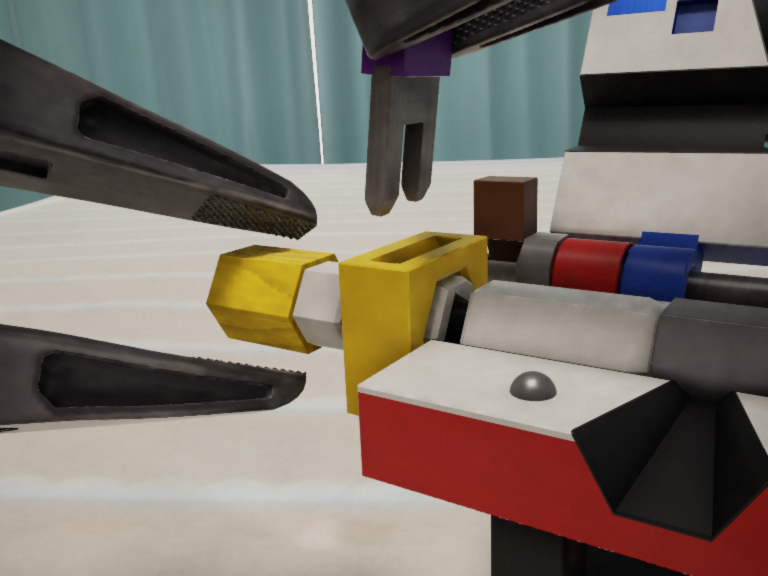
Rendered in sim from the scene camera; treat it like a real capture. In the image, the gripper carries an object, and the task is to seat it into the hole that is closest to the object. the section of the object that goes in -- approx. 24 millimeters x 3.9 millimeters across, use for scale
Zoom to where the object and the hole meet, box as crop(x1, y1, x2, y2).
crop(260, 0, 580, 320)
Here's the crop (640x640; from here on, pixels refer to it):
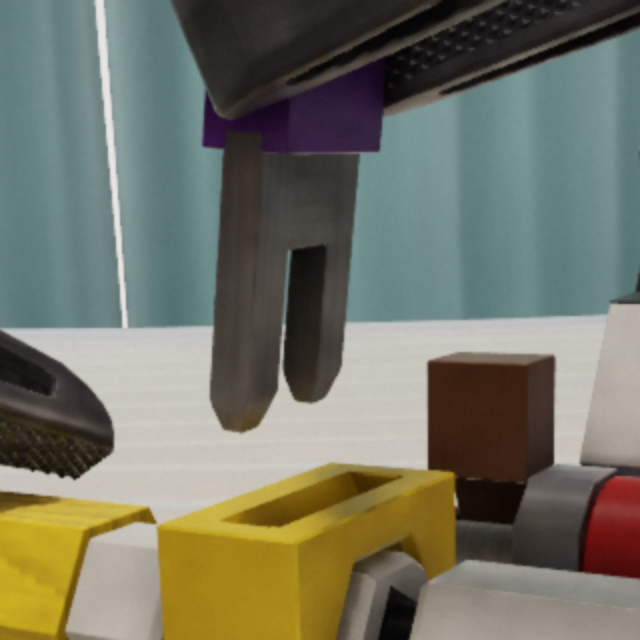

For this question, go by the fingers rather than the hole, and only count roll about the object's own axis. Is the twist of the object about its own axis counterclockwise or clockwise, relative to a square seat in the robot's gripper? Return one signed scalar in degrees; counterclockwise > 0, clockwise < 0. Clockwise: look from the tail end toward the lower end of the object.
6

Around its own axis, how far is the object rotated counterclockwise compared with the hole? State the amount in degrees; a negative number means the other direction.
9

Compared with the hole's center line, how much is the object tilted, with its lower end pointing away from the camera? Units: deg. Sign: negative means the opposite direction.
3

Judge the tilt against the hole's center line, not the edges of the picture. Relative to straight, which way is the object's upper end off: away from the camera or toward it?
Its upper end is off toward the camera.

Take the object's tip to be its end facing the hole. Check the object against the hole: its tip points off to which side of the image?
Left

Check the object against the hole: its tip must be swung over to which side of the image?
Right
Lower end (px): (277,413)
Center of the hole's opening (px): (317,497)
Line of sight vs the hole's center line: 78 degrees
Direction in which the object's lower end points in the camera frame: [-0.06, 0.95, 0.31]
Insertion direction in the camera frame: [0.04, 0.96, 0.26]
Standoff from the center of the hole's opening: 7.9 mm
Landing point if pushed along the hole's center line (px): (280,493)
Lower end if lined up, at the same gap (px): (315,416)
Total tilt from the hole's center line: 7 degrees
